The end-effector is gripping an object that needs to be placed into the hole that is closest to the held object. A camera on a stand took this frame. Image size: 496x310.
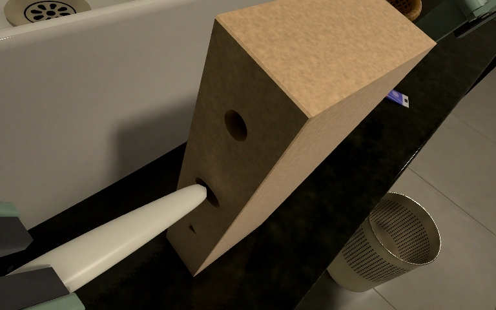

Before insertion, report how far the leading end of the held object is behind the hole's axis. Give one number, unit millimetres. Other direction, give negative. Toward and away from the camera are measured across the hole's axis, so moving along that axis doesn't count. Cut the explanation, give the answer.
-6
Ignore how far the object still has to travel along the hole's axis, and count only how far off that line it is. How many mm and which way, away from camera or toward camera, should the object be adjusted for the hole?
6 mm away from the camera.
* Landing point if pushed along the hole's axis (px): [210, 185]
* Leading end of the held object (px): [205, 188]
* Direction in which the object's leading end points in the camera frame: [0.71, -0.39, 0.58]
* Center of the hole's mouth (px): [207, 192]
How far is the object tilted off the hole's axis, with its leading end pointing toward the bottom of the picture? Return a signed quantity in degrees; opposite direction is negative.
1
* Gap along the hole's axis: 2 mm
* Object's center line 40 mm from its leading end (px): [84, 257]
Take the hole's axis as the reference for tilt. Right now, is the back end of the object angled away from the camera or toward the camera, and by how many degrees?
Toward the camera, 4 degrees
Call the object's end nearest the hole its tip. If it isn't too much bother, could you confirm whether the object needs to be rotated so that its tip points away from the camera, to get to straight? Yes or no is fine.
No
